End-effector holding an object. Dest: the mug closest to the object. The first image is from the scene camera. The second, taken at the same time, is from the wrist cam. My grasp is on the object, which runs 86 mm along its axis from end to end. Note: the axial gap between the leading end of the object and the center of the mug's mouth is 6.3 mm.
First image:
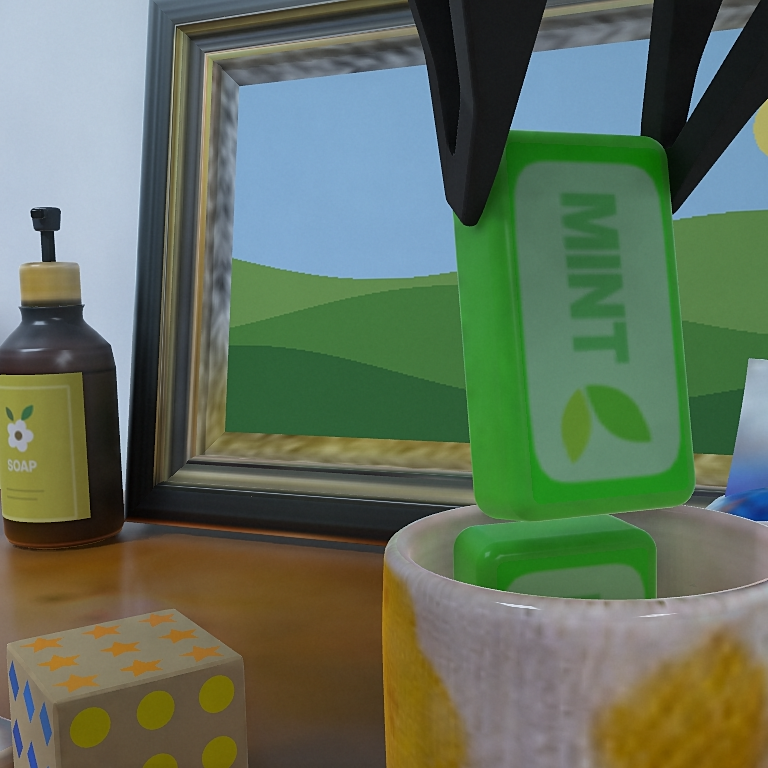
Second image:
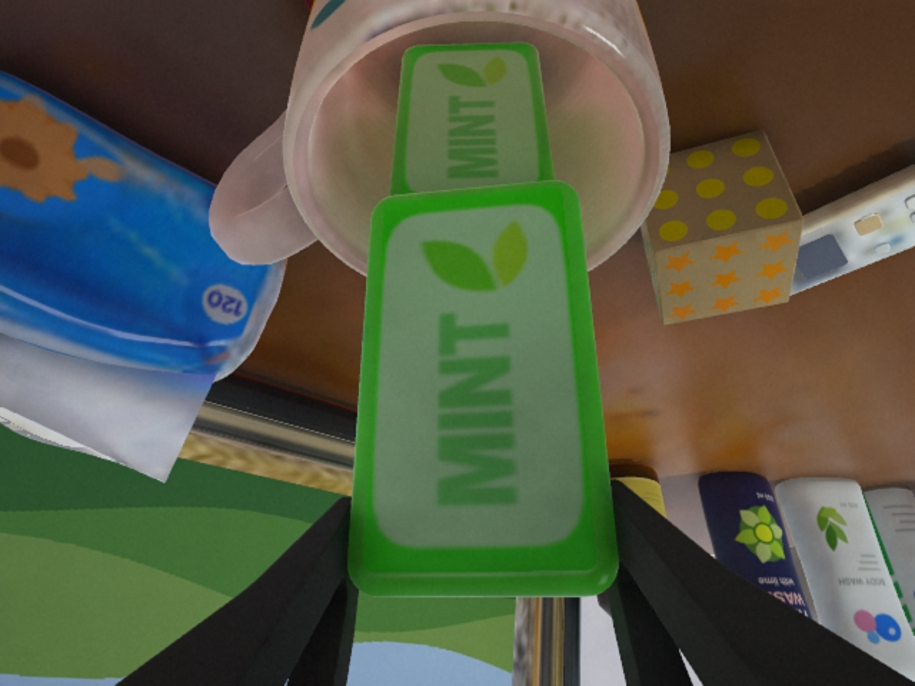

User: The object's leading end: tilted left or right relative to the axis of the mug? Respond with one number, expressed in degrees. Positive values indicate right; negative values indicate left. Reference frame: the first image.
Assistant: +4
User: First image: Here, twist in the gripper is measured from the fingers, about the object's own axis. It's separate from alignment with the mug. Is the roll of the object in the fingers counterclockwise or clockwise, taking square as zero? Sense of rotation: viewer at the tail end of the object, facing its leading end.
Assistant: Counterclockwise
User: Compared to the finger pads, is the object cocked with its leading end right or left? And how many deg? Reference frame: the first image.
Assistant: Left, 1°
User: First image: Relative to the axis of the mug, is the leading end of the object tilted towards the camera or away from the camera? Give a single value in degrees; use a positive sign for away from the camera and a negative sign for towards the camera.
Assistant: -9
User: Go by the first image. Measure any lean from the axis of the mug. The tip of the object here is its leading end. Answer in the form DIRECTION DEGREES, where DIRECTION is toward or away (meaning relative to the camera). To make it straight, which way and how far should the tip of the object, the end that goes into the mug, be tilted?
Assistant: away 9
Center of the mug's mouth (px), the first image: (588, 539)
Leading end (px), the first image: (586, 513)
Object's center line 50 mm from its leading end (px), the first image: (568, 296)
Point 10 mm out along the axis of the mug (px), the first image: (588, 497)
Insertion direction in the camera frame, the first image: [0.03, 0.99, 0.10]
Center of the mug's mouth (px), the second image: (474, 193)
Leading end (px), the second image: (476, 211)
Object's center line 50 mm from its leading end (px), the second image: (480, 409)
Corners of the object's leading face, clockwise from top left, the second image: (378, 192), (568, 173), (566, 229), (399, 243)
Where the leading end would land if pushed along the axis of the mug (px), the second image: (476, 193)
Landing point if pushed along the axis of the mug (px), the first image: (586, 539)
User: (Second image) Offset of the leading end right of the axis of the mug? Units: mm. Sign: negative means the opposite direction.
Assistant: +0.4
